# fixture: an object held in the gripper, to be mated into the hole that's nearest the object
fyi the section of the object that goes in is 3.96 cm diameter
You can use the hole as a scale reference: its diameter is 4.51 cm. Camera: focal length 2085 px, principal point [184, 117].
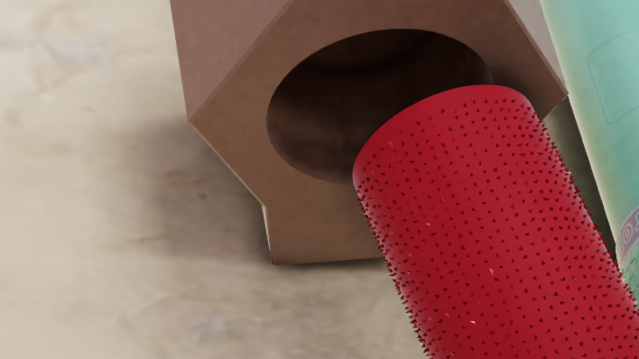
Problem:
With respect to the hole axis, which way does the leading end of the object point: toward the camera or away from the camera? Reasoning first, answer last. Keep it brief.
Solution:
If it were straight, the object would be seen about 50° from end-on
It's seen about 58° from end-on
Its back end leans 58 - 50 = 8° away from the camera, so its leading end points toward the camera
Answer: toward
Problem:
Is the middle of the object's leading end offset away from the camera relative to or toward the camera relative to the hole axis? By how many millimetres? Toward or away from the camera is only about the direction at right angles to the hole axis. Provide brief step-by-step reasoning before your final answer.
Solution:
Leading end at [441, 144], hole at [380, 109]
Gap along the axis ≈ 6.0 mm
Pushed straight in, it lands at [435, 121]
Its miss has a component of 24.3 px away from the camera
Scale that way ≈ 3.31 px/mm
Offset = 24.3 / 3.31 = 7.3 mm
Answer: away, 7.3 mm
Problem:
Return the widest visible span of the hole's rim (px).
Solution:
231 px
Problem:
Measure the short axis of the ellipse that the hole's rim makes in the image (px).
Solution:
150 px
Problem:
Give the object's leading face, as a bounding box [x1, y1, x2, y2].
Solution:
[350, 80, 531, 204]
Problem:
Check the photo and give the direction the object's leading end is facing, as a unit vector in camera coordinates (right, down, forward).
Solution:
[-0.30, -0.76, 0.58]
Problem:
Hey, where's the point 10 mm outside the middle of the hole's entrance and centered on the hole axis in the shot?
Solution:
[389, 148]
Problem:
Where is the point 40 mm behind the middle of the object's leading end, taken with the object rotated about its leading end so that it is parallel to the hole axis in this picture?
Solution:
[483, 307]
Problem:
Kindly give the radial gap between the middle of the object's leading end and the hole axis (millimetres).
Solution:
12.4 mm
